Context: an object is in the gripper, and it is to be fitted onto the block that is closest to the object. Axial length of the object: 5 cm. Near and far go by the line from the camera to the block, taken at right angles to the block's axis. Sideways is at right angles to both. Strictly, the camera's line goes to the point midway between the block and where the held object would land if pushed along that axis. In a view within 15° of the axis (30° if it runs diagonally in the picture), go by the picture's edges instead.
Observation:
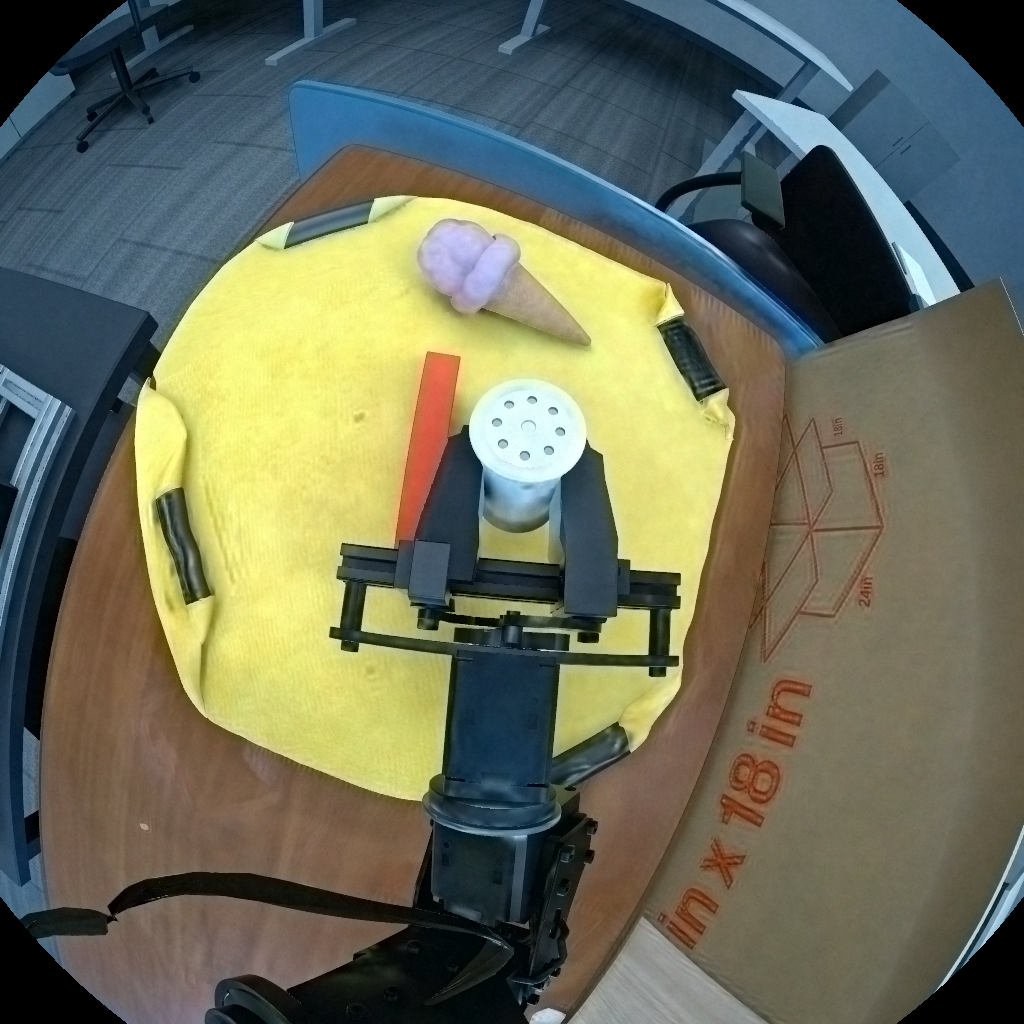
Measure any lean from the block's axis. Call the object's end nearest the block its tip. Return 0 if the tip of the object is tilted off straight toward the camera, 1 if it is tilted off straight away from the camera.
0
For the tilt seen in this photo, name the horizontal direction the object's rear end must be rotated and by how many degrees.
Right, 12°
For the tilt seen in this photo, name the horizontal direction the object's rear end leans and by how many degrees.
Left, 12°
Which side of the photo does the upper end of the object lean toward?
The left.
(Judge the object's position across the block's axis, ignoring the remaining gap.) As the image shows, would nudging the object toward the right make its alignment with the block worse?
Yes
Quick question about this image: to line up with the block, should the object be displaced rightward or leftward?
It should be displaced leftward.
